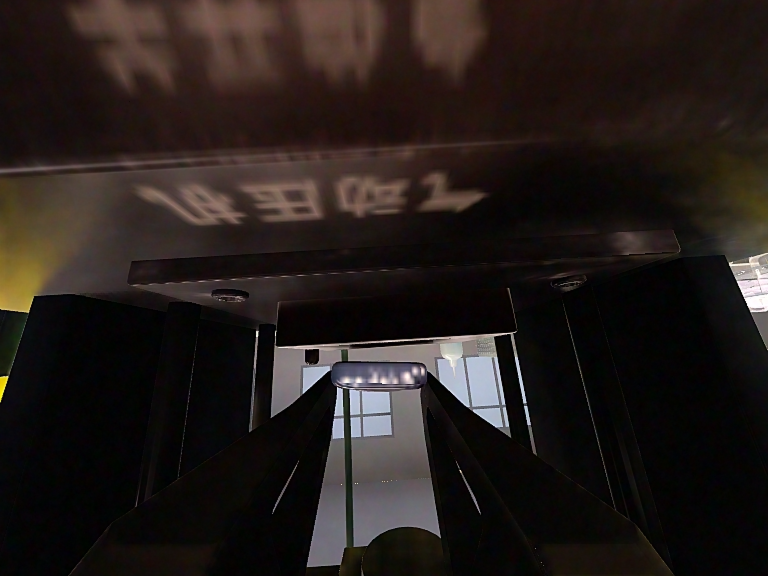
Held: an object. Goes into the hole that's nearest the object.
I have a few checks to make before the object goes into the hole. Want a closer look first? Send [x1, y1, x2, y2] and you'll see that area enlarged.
[200, 240, 520, 560]
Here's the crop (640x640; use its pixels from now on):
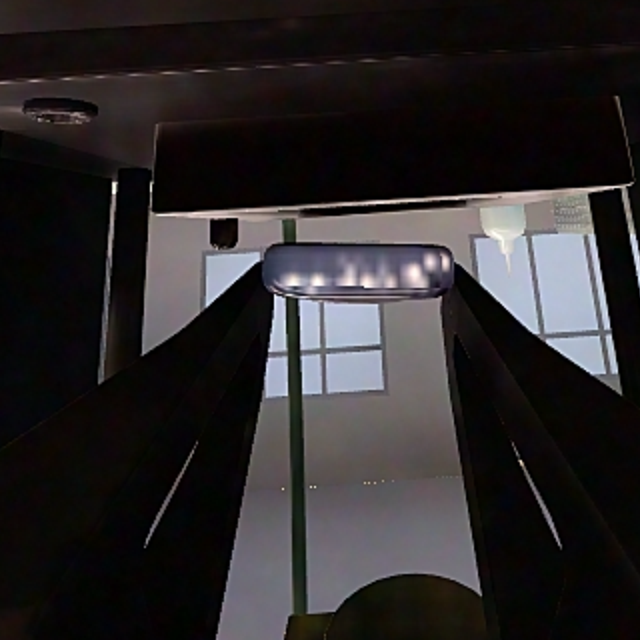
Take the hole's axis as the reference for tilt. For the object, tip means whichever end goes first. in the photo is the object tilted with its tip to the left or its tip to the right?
right
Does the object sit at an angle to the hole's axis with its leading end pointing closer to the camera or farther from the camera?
farther
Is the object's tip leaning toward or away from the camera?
It's leaning away from the camera.
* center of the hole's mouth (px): (387,208)
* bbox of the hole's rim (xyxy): [262, 195, 520, 217]
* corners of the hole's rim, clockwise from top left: (262,211), (520,195), (468,207), (301,217)
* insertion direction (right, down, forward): [-0.06, -0.96, 0.26]
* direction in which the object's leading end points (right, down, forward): [0.01, -0.95, 0.33]
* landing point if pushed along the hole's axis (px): (355,210)
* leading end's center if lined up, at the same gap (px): (389,245)
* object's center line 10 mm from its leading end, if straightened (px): (359,293)
